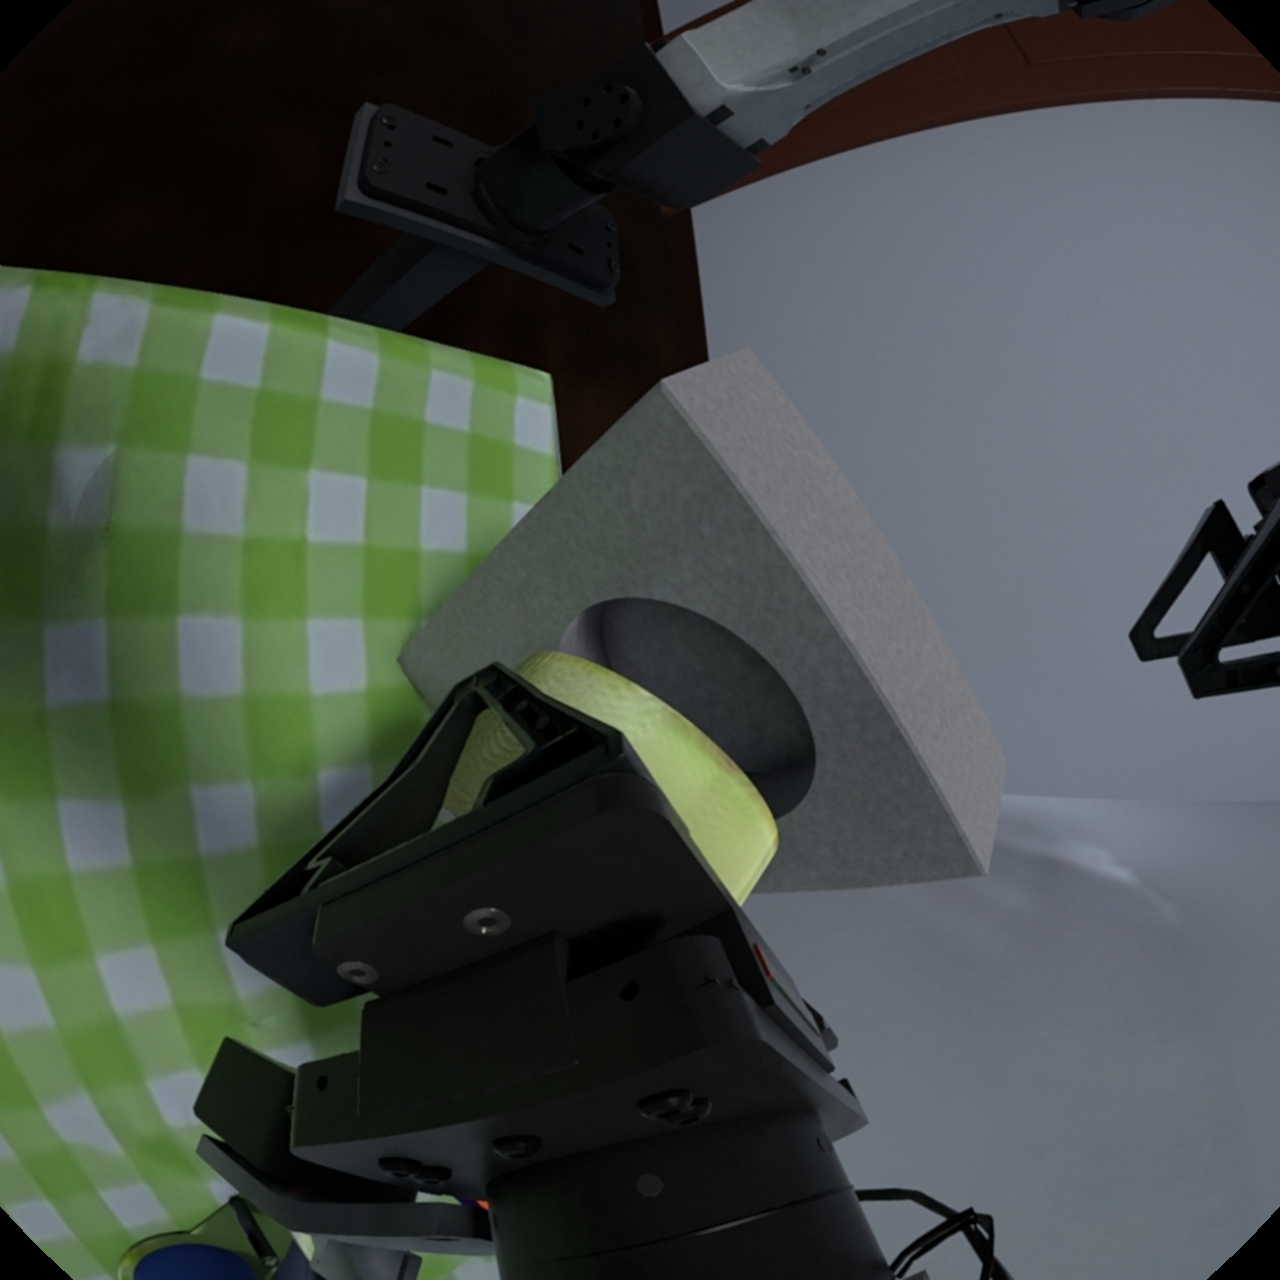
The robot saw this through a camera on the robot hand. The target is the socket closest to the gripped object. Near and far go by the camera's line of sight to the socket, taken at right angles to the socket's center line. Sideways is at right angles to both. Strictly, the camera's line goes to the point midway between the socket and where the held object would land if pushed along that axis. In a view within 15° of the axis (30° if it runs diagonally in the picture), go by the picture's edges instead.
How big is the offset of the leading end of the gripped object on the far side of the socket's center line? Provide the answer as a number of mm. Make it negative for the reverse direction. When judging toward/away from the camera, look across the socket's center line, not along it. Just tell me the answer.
-4.8

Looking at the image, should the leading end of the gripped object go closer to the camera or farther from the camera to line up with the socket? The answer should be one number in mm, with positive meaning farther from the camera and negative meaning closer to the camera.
4.8

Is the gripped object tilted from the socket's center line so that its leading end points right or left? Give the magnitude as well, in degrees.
0.1° right

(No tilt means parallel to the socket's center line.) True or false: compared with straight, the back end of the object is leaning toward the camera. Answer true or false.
false

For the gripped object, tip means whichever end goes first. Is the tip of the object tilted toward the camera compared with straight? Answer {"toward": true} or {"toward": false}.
{"toward": true}

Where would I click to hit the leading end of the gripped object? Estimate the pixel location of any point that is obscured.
(639, 767)

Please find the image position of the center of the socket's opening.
(675, 725)

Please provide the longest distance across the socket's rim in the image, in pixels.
292

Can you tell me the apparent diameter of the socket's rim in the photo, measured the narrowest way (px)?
182

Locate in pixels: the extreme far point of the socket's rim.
(630, 783)

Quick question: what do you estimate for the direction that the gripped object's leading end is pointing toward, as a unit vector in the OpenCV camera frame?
[0.58, -0.66, 0.48]

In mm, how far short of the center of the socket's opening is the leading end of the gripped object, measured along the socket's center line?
22.0 mm

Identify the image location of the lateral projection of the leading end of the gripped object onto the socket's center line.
(636, 776)

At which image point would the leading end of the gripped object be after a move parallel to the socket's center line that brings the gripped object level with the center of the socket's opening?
(679, 715)
